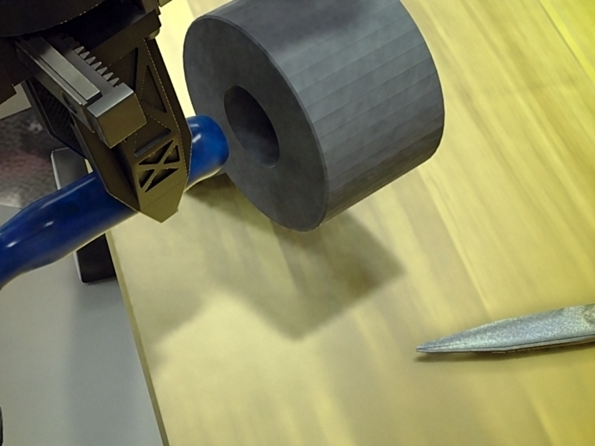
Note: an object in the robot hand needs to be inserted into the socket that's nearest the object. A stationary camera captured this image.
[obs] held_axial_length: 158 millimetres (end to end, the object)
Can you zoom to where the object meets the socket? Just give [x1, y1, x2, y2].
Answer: [0, 0, 370, 370]
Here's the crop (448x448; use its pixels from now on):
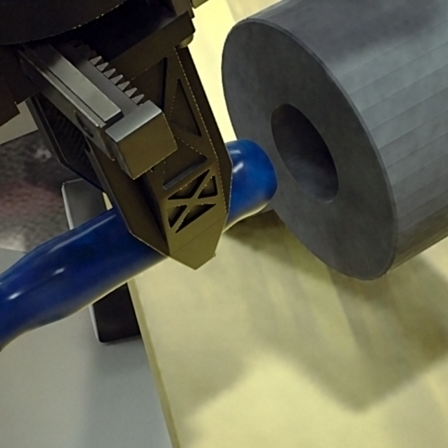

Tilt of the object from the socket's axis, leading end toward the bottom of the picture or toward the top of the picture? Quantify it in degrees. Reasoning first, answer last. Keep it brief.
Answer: Leading end at [261, 165]
50 mm back along its center line: [89, 261]
If it were straight, that would be at [89, 260]
The difference has a component of 1.4 px toward the bottom of the picture
At about 4.3 px/mm, that's 1.4 / 4.3 = 0.3 mm
Its back end leans asin(0.3 / 50) = 0° that way
So: 0°

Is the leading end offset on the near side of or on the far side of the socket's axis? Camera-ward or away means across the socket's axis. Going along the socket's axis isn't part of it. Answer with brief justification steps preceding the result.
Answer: Leading end at [261, 165], socket at [304, 153]
Gap along the axis ≈ 12.6 mm
Pushed straight in, it lands at [302, 143]
Its miss has a component of 3.8 px to the near side
Scale that way ≈ 1.68 px/mm
Offset = 3.8 / 1.68 = 2.3 mm
So: near side

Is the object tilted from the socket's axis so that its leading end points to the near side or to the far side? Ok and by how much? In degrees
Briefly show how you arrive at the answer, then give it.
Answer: If it were straight, the object would be seen about 67° from end-on
It's seen about 67° from end-on
Its back end leans 67 - 67 = 0°
So: 0°

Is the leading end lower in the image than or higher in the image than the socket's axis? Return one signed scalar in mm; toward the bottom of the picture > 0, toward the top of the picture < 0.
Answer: -2.5

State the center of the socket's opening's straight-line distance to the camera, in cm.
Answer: 41.2 cm

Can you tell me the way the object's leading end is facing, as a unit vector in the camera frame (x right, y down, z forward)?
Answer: [0.78, -0.48, 0.40]

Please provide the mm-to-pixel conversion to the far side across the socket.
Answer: 1.7

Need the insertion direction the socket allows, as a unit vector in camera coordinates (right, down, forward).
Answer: [0.78, -0.47, 0.41]
